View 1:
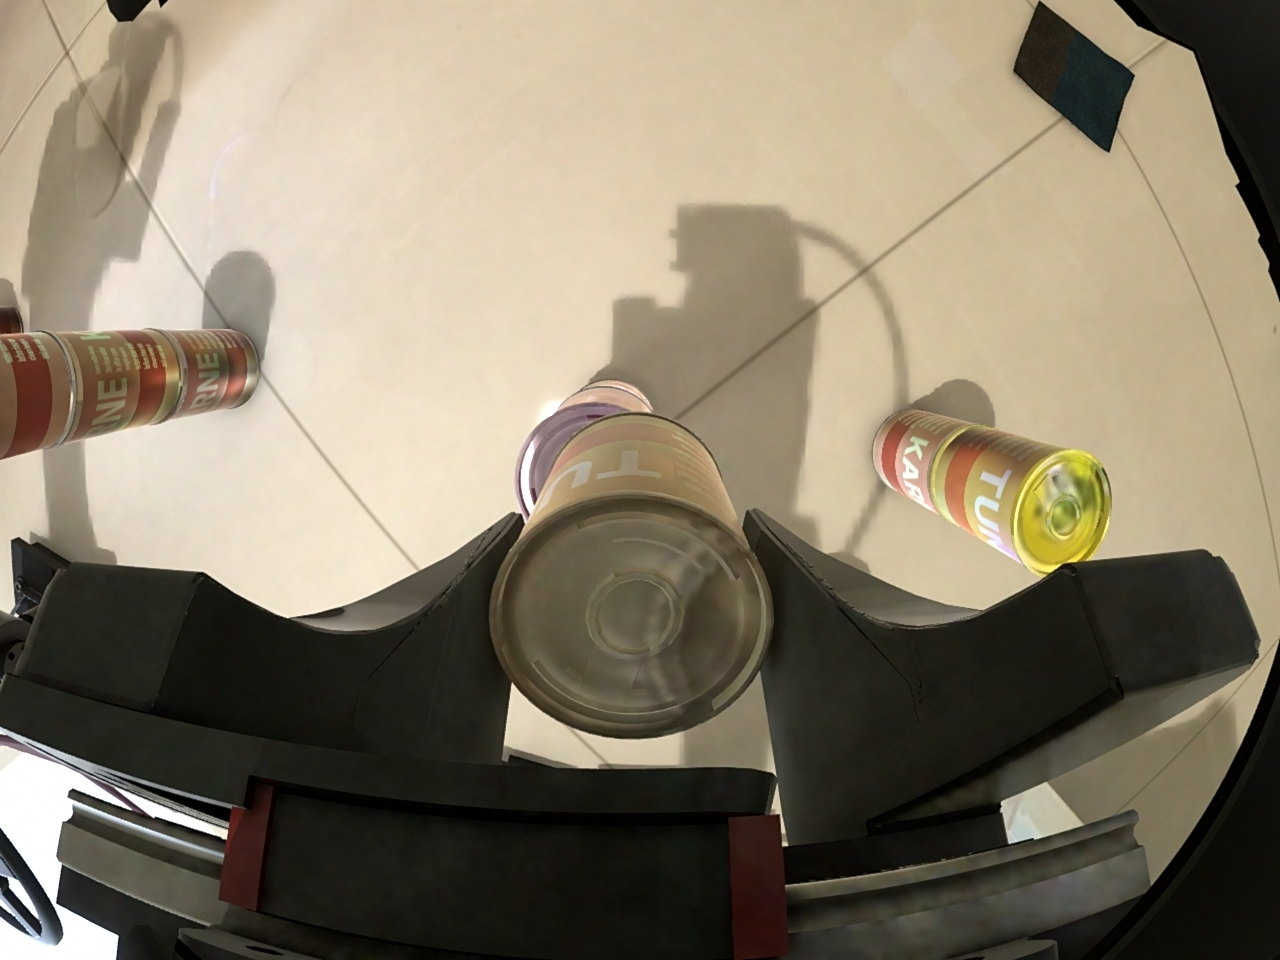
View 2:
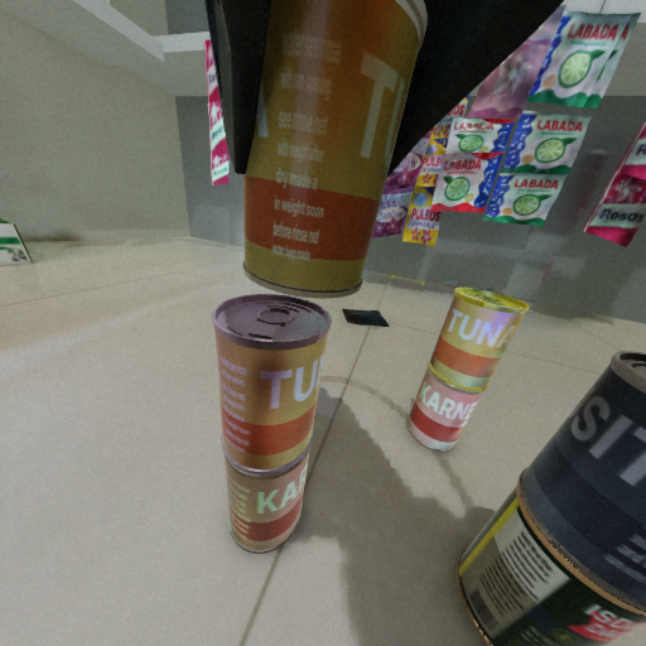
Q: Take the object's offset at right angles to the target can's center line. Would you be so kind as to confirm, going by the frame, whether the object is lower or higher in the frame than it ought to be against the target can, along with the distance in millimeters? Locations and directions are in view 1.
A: Lower, 0.7 mm
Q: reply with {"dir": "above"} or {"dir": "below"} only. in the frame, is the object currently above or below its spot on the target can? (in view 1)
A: {"dir": "below"}
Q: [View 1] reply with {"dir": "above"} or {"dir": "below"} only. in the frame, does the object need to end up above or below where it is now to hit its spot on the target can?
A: {"dir": "above"}
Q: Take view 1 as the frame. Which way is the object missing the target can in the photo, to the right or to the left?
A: It's missing it to the right.
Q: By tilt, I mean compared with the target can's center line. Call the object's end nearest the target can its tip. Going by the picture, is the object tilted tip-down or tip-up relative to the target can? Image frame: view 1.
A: tip-up
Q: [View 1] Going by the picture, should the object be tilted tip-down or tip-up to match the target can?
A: tip-down
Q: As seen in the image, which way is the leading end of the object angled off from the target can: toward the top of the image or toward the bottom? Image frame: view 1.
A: top
